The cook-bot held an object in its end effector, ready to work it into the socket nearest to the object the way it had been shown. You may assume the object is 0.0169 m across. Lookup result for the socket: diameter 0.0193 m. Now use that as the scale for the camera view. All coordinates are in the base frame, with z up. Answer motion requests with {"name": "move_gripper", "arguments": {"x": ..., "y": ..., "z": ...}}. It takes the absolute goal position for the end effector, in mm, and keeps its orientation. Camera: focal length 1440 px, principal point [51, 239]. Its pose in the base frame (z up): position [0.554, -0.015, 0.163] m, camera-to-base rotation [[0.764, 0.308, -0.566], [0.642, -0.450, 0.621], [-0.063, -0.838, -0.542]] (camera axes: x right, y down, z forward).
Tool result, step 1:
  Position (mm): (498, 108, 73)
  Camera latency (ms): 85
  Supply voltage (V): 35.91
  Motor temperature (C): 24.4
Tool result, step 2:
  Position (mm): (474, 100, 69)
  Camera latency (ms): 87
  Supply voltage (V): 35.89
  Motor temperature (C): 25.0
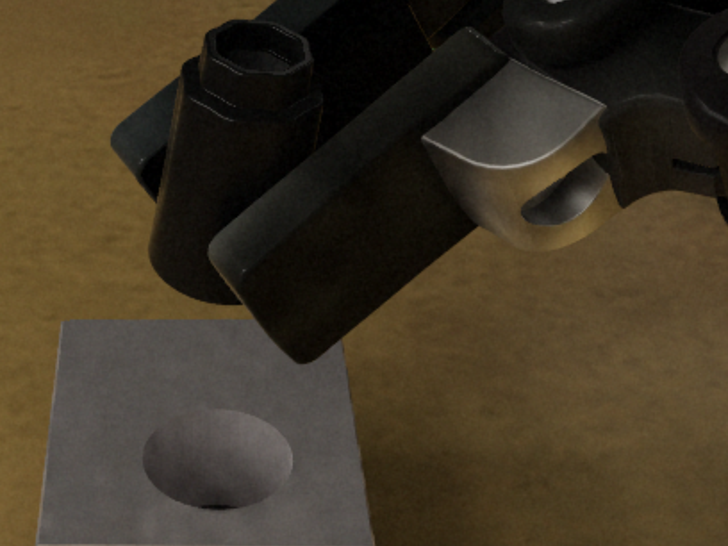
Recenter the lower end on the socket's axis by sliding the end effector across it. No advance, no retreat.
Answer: {"name": "move_gripper", "arguments": {"x": 474, "y": 100, "z": 69}}

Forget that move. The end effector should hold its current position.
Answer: {"name": "move_gripper", "arguments": {"x": 474, "y": 100, "z": 69}}

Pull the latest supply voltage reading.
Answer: 35.89 V

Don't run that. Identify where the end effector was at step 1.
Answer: (498, 108, 73)
